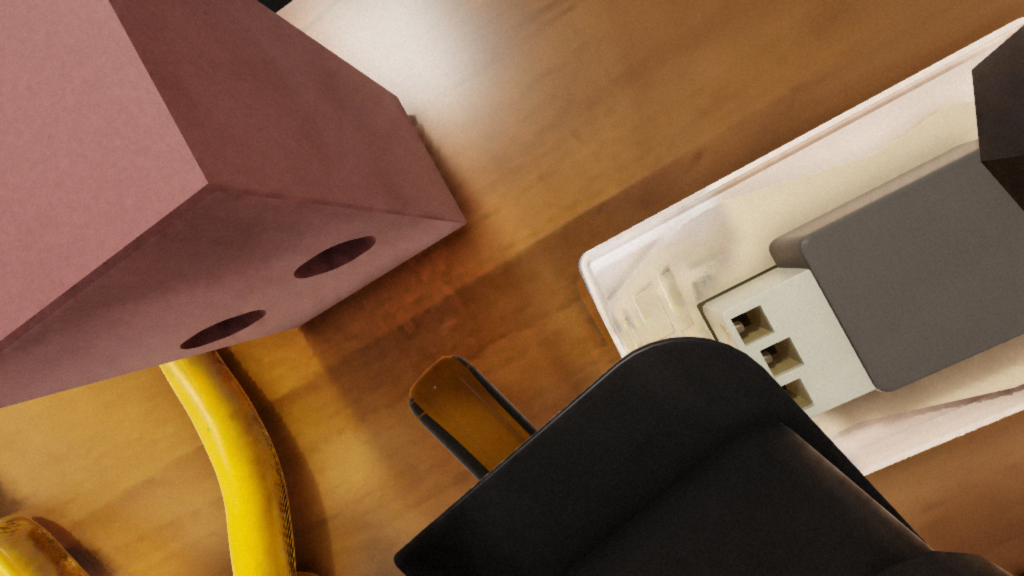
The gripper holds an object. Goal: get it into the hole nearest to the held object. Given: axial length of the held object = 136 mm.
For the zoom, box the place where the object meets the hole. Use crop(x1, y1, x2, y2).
crop(260, 166, 670, 576)
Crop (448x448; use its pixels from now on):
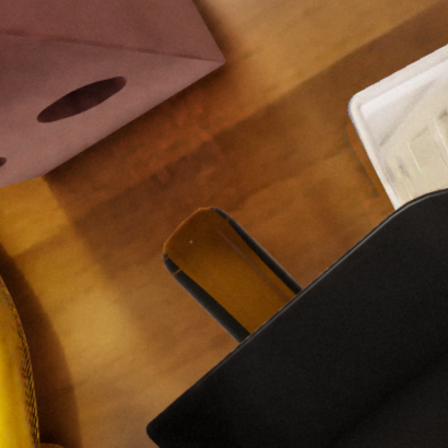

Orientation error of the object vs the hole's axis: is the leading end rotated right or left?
left

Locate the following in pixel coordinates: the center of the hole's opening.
(83, 100)

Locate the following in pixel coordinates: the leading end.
(180, 224)

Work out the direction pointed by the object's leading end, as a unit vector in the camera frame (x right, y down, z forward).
[-0.69, -0.72, -0.07]

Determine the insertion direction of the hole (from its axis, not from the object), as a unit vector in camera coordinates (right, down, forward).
[-0.49, -0.87, 0.02]

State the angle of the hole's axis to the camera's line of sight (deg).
76 deg

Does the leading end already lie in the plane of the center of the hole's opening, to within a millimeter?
no

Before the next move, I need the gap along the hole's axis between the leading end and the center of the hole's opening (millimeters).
30.0 mm

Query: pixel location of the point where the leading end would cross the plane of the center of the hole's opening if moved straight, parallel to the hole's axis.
(107, 91)

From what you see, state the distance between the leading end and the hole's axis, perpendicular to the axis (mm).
4.9 mm
